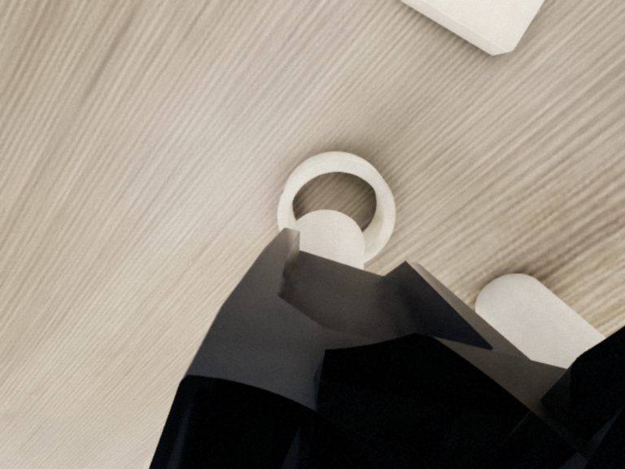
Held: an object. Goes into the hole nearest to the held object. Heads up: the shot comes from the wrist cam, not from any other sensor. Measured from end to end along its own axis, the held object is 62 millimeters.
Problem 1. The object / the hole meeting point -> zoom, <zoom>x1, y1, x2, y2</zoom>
<zoom>210, 110, 400, 300</zoom>
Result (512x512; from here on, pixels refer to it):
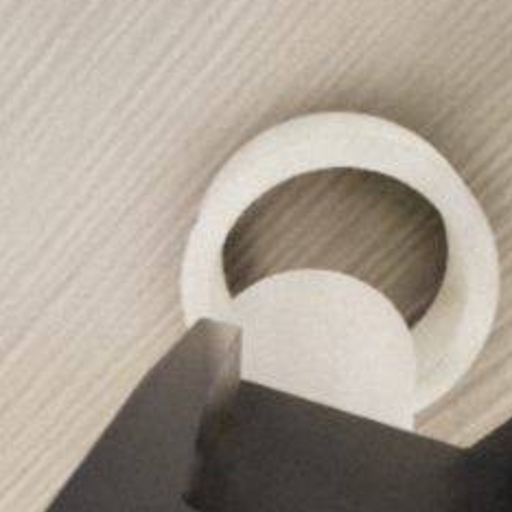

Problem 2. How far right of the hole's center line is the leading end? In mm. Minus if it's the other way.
-5

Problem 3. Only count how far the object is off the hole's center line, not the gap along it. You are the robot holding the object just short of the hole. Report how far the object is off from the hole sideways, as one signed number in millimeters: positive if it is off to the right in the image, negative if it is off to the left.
-5 mm

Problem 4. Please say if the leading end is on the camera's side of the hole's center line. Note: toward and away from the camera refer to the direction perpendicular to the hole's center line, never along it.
no

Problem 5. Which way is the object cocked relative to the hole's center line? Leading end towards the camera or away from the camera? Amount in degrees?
0°
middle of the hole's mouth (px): (339, 294)
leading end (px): (308, 368)
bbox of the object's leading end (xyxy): [203, 267, 414, 460]
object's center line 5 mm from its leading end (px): (310, 388)
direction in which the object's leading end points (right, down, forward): [0.00, -0.39, 0.92]
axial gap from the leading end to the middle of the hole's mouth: 15 mm
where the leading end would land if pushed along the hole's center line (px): (306, 319)
